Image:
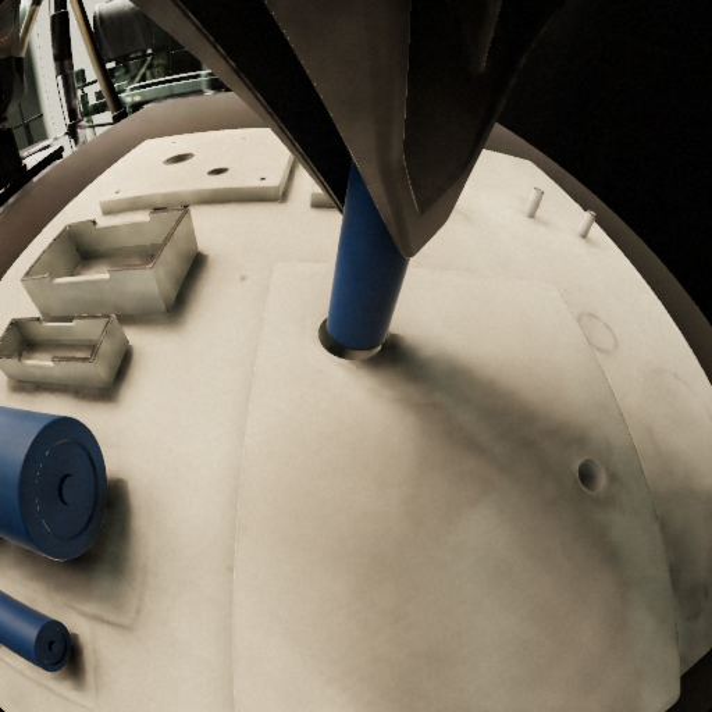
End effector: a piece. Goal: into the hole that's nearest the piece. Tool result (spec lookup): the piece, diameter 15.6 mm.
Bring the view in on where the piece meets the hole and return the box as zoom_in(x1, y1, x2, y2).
zoom_in(270, 170, 490, 390)
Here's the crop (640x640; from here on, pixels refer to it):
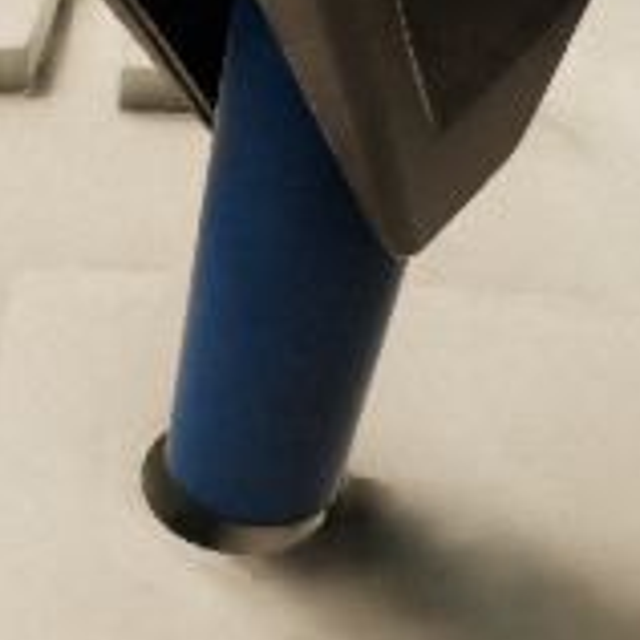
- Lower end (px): [252, 467]
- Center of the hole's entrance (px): [237, 478]
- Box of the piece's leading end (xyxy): [164, 409, 338, 532]
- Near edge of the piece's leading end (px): [245, 530]
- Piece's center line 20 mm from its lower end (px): [295, 275]
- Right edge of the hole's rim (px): [331, 490]
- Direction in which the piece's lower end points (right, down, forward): [-0.16, 0.67, 0.73]
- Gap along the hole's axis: 2.7 mm
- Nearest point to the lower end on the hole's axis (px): [239, 457]
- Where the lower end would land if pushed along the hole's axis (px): [249, 487]

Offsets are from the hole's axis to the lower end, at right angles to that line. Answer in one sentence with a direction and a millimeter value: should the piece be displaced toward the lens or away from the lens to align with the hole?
It should be displaced 0.9 mm away from the lens.

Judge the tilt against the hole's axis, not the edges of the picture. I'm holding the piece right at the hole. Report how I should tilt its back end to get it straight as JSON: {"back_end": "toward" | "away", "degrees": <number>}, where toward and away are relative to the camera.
{"back_end": "toward", "degrees": 5}

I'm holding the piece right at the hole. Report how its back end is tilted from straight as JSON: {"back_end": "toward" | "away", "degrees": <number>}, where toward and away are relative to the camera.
{"back_end": "away", "degrees": 5}
